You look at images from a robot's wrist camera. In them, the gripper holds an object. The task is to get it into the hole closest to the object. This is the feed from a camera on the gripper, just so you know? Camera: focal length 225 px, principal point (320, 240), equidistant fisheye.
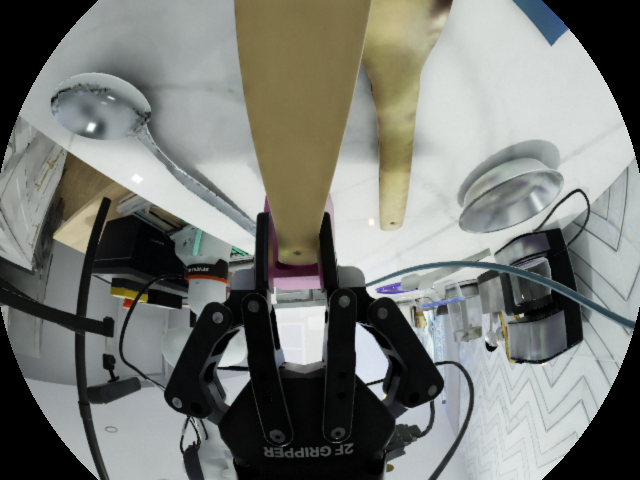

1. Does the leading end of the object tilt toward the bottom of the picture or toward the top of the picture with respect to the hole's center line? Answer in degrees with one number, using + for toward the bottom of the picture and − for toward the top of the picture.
0
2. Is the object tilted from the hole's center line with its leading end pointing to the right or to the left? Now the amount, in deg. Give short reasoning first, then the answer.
Leading end at (298, 261)
50 mm back along its center line: (297, 229)
If it were straight, that would be at (264, 230)
The difference has a component of 31.2 px to the right
At about 2.05 px/mm, that's 31.2 / 2.05 = 15.2 mm
Its back end leans asin(15.2 / 50) = 18° that way, so its leading end points to the left
So: 18° left
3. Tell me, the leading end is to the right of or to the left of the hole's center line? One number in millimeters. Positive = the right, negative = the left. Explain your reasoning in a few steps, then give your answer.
Leading end at (298, 261), hole at (294, 263)
Gap along the axis ≈ 3.1 mm
Pushed straight in, it lands at (299, 262)
Its miss has a component of 5.6 px to the right
Scale that way ≈ 1.42 px/mm
Offset = 5.6 / 1.42 = 3.9 mm
So: 3.9
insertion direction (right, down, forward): [0.22, 0.36, 0.90]
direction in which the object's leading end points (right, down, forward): [-0.08, 0.37, 0.92]
